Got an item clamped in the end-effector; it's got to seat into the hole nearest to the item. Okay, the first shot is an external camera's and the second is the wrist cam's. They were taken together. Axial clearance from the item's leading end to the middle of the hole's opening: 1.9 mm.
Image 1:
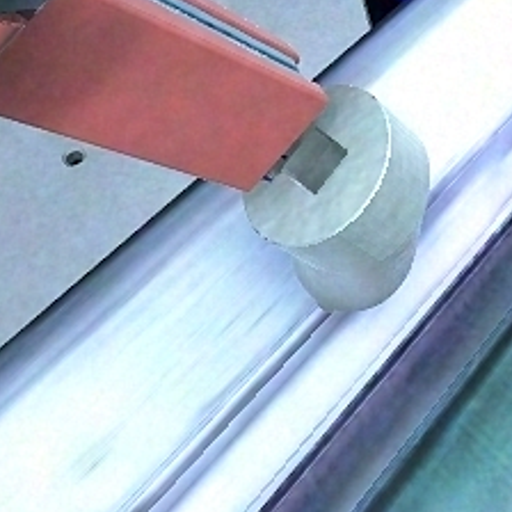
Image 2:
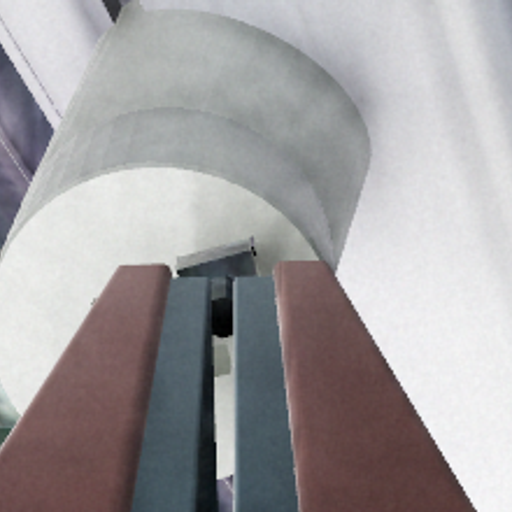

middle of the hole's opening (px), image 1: (314, 160)
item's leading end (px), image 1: (269, 161)
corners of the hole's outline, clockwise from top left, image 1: (315, 125), (349, 151), (313, 197), (280, 169)
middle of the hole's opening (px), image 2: (163, 336)
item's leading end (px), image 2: (223, 276)
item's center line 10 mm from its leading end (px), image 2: (223, 315)
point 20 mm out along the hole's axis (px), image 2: (146, 453)
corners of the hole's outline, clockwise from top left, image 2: (89, 299), (205, 271), (234, 372), (122, 397)
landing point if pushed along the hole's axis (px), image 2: (224, 267)
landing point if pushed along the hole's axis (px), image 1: (275, 165)

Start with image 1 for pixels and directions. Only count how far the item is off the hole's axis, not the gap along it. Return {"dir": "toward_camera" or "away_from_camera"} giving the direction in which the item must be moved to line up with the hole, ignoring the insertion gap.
{"dir": "toward_camera"}

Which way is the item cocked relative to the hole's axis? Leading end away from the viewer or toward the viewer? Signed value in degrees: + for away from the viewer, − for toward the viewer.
-3

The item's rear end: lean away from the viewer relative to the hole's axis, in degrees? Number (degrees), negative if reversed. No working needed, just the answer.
3

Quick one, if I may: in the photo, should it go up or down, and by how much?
Up, 4.4 mm

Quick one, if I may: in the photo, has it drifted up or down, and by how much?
Down, 4.4 mm

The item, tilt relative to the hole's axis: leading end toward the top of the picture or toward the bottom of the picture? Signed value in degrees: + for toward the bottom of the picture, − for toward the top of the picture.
-6

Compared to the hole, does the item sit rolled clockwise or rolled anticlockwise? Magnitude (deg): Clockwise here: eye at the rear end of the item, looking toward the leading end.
anticlockwise, 1 degree
